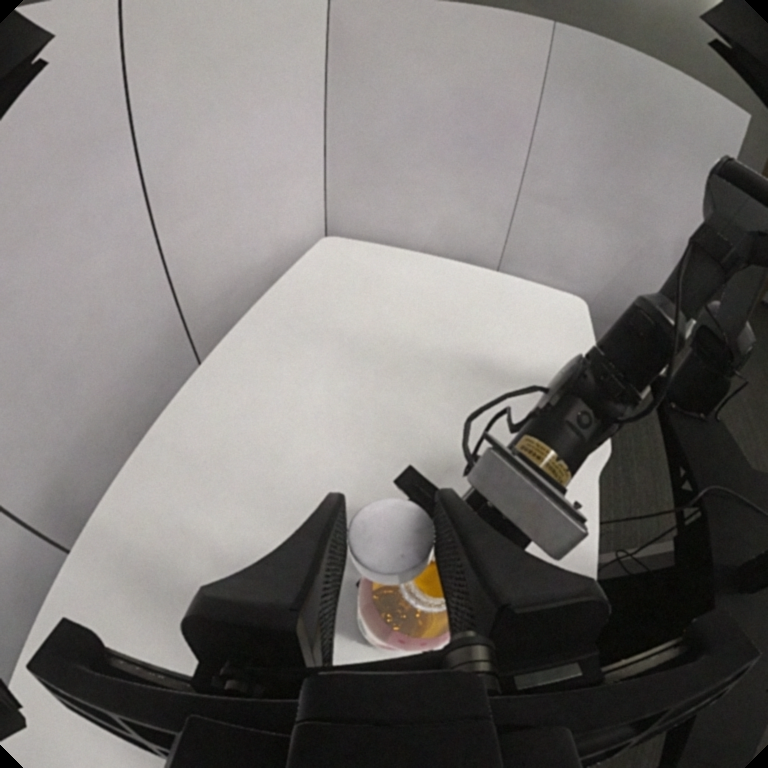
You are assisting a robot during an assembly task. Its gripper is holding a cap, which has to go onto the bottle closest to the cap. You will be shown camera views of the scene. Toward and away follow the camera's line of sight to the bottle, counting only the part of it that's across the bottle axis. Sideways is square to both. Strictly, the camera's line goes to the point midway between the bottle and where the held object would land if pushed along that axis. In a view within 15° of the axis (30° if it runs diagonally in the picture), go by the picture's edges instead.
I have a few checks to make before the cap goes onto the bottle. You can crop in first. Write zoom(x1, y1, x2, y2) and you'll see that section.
zoom(270, 410, 520, 660)
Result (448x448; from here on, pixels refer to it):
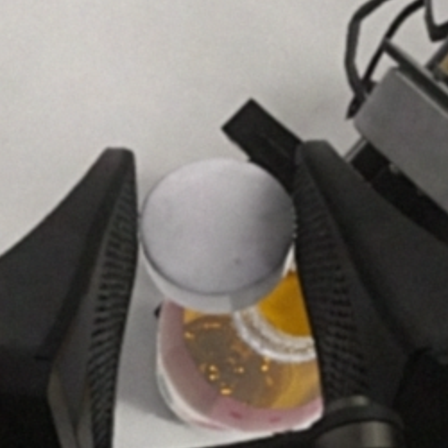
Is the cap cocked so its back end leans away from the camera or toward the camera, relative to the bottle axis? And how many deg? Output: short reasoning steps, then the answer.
Leading end at [217, 246]
10 mm back along its center line: [216, 226]
If it were straight, that would be at [222, 232]
The difference has a component of 2.9 px away from the camera
At about 4.89 px/mm, that's 2.9 / 4.89 = 0.6 mm
Its back end leans asin(0.6 / 10) = 3° that way, so its leading end points toward the camera
So: Away, 3°
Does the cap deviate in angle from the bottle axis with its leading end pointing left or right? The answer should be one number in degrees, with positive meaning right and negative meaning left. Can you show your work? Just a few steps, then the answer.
Leading end at [217, 246]
10 mm back along its center line: [216, 226]
If it were straight, that would be at [222, 232]
The difference has a component of 8.0 px left
At about 5.16 px/mm, that's 8.0 / 5.16 = 1.6 mm
Its back end leans asin(1.6 / 10) = 9° that way, so its leading end points right
So: 9
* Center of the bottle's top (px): [303, 291]
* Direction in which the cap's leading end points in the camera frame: [0.04, 0.76, 0.65]
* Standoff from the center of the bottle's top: 11.4 mm
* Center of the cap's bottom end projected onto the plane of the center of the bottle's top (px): [213, 260]
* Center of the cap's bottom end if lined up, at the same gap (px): [315, 279]
